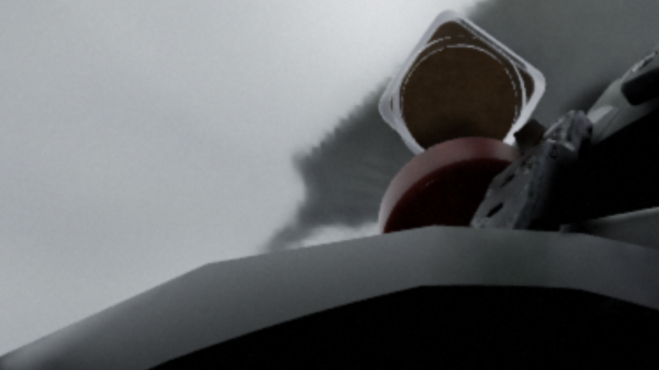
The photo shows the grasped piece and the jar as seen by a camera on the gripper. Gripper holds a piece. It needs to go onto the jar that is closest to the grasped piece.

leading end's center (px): x=467, y=221
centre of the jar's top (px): x=459, y=105
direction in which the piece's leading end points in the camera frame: [-0.18, -0.36, 0.92]
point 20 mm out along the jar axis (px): x=456, y=113
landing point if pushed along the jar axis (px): x=469, y=194
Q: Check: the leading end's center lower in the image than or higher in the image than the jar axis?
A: lower
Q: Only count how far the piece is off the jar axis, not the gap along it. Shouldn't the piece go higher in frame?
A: Yes
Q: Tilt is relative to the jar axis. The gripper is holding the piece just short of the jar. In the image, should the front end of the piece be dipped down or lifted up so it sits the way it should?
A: down
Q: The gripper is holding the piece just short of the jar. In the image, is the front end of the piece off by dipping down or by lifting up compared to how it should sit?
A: up
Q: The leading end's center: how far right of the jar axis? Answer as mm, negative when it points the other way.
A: 2.8
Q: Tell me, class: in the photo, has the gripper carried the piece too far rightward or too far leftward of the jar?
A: It has carried it too far rightward.
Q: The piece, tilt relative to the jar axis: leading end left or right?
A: left
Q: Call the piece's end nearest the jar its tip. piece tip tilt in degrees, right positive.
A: -10.0
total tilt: 14.4°
